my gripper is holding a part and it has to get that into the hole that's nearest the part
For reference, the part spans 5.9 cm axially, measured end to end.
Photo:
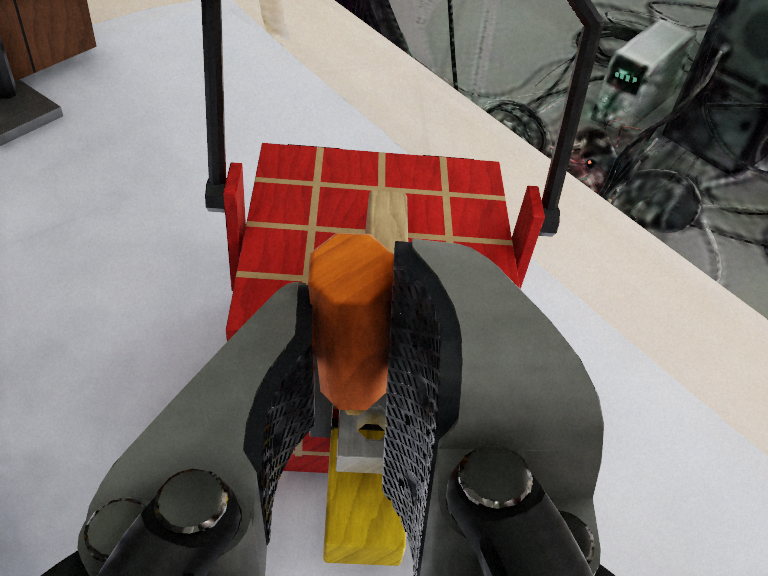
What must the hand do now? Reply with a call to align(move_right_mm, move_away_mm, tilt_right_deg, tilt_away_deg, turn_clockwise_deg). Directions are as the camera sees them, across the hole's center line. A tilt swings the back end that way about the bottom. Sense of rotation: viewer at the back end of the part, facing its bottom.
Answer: align(4.8, 2.6, 2, 13, 0)
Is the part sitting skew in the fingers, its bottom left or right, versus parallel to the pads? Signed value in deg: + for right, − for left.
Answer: 0
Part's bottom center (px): (354, 408)
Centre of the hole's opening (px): (373, 423)
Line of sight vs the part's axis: 21°
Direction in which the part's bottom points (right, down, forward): [-0.03, 0.51, 0.86]
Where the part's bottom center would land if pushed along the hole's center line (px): (351, 430)
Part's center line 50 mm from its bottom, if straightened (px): (372, 244)
